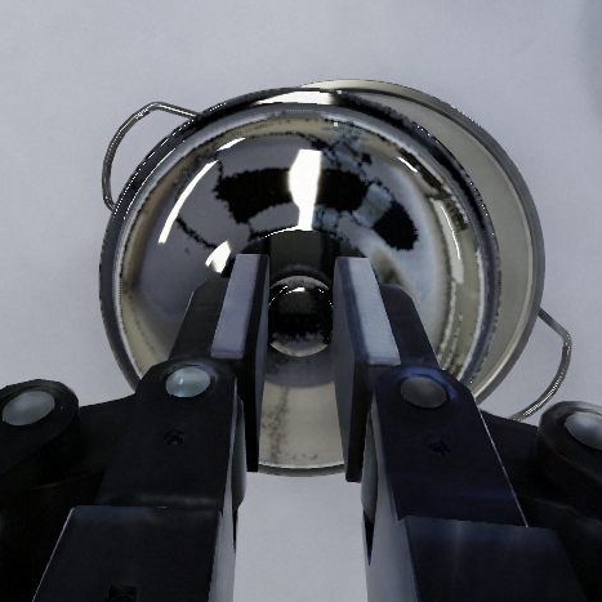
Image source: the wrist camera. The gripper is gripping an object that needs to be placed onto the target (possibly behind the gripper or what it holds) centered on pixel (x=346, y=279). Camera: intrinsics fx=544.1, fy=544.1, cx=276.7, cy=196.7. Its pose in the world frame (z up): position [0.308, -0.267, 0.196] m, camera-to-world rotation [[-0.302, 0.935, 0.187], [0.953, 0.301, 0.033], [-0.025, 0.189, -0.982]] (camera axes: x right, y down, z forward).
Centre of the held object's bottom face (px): (298,291)
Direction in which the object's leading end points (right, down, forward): [0.03, -0.14, 0.99]
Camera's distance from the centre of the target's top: 13.6 cm
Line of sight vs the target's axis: 20°
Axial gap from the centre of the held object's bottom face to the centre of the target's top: 4.7 mm
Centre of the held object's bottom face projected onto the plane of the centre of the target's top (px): (298,284)
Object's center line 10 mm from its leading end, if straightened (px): (298,307)
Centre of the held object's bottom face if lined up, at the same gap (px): (348,286)
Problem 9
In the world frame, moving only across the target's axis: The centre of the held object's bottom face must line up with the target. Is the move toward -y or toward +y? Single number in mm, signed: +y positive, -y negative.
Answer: 10.9
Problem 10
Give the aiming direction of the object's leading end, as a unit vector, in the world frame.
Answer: [0.05, 0.02, -1.00]
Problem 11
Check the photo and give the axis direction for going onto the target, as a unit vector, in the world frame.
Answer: [0.00, 0.00, -1.00]
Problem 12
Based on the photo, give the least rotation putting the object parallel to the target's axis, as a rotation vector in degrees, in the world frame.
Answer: [-1, 3, 0]
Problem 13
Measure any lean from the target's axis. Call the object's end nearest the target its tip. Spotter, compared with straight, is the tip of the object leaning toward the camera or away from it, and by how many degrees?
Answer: Away from the camera, 3°
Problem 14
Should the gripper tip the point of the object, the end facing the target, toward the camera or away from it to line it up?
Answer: Toward the camera
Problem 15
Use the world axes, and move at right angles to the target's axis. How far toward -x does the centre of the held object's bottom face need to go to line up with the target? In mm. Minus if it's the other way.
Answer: 4.9
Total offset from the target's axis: 11.9 mm
